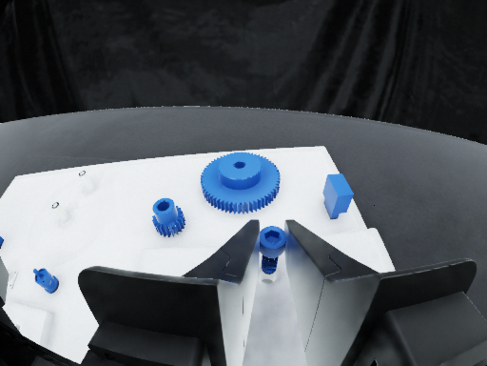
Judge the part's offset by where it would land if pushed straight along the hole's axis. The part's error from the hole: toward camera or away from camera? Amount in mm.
Away from camera, 2.1 mm.
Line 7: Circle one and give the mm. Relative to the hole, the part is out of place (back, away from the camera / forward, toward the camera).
Back, away from the camera, 2.1 mm
